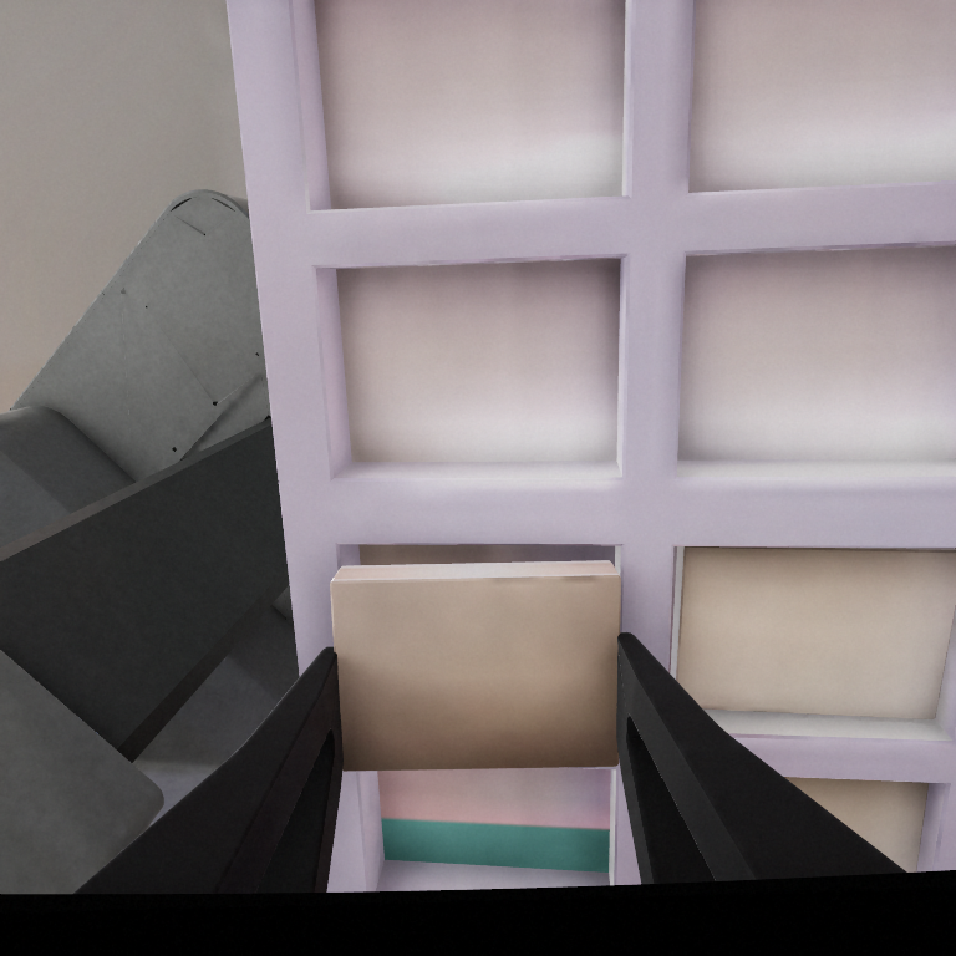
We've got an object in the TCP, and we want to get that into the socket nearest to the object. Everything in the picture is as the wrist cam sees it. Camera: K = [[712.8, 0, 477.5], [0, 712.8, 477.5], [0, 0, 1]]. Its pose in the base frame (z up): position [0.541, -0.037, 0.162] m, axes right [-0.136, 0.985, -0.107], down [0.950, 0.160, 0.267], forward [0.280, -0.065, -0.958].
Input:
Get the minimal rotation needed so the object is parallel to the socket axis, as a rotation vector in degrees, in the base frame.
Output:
[5, 7, 0]
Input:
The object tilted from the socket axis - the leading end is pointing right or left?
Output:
left
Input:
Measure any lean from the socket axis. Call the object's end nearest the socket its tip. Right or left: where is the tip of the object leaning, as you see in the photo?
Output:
left
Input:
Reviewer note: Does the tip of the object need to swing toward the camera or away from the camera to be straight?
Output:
The tip needs to swing 7° toward the camera.
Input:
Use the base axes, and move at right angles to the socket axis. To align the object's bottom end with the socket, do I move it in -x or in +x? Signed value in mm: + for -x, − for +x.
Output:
0
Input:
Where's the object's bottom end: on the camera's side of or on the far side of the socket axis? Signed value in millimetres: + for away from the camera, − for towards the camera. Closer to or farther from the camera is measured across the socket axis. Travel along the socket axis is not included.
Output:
0
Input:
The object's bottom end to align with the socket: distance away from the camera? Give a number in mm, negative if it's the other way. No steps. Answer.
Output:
0
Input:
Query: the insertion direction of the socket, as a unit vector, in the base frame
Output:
[0.00, 0.00, -1.00]
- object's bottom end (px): x=477, y=654
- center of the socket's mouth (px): x=480, y=639
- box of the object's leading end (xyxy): [340, 559, 611, 744]
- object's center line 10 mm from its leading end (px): x=477, y=676
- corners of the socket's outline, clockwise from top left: x=337, y=543, x=622, y=545, x=618, y=731, x=353, y=722
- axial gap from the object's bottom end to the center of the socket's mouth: 5 mm
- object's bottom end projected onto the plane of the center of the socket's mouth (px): x=480, y=640
